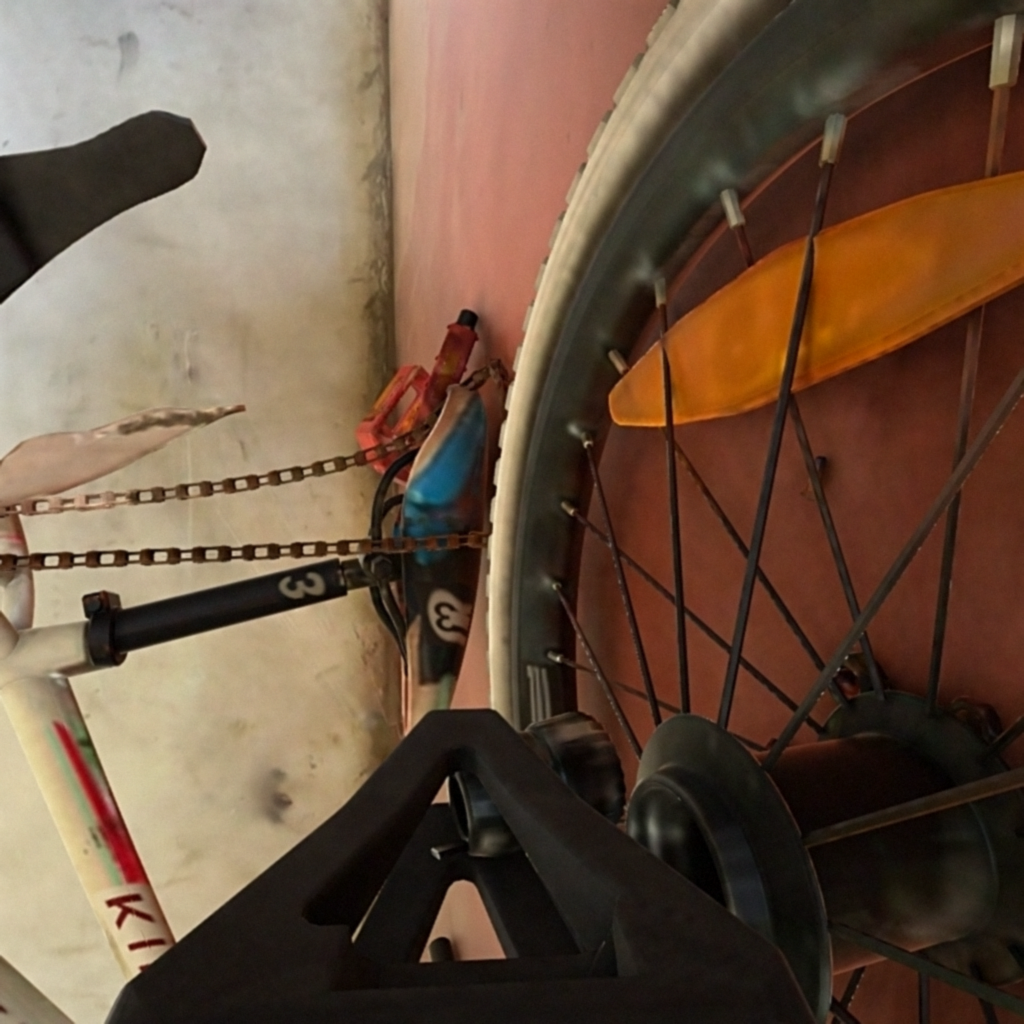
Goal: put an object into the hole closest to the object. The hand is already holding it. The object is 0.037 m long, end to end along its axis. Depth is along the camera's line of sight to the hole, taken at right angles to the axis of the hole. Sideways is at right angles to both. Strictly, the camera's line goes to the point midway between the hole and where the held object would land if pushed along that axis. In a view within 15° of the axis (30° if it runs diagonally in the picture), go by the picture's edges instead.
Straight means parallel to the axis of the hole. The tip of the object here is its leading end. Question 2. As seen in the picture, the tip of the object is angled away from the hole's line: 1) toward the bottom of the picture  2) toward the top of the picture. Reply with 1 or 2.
2

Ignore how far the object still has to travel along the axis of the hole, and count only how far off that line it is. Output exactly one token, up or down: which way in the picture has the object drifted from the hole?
up

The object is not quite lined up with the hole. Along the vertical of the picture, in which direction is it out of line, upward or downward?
Upward

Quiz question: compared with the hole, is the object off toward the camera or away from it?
Away from it

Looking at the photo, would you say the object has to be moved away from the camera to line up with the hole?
No
